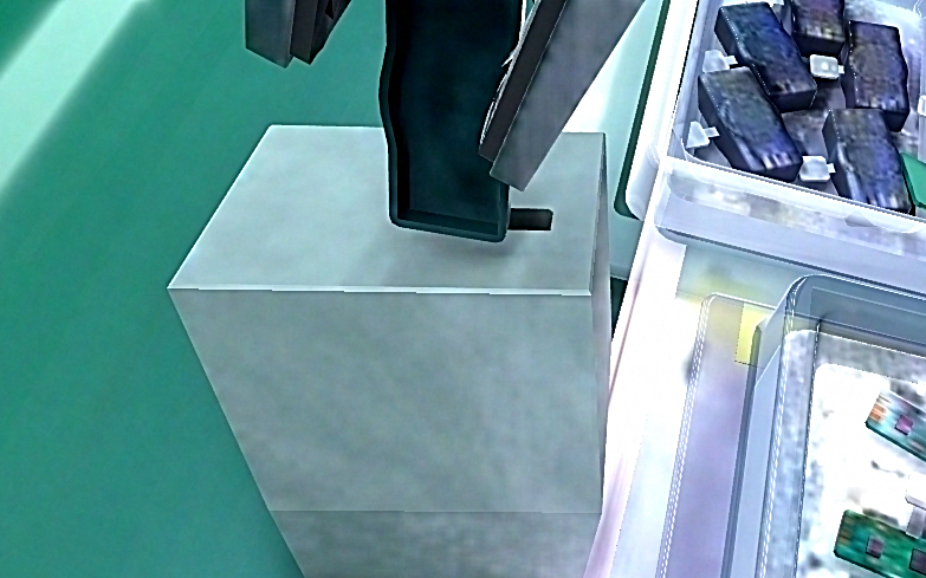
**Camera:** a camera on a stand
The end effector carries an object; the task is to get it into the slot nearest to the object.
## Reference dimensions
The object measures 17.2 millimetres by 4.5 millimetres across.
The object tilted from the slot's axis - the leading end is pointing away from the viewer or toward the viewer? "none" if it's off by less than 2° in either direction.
toward
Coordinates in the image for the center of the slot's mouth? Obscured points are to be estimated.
(487, 218)
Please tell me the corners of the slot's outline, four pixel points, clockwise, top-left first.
(426, 206), (553, 208), (550, 230), (419, 228)
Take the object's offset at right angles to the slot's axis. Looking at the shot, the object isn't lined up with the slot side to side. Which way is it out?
Left
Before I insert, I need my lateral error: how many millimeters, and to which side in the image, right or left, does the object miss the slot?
5.2 mm, left
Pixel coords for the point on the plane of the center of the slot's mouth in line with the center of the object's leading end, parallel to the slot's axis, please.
(454, 251)
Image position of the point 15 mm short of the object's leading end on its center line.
(454, 115)
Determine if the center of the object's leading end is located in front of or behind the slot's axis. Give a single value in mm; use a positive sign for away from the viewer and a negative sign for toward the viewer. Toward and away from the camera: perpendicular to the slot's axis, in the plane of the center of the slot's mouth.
-7.7
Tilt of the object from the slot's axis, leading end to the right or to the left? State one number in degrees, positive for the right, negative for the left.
-10
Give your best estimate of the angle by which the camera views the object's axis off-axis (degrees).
64
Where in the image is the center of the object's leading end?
(450, 227)
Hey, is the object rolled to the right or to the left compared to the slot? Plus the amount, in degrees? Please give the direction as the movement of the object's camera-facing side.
1° left
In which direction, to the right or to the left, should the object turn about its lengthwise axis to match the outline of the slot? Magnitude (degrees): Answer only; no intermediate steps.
1° right
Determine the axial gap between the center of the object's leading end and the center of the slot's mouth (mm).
3.8
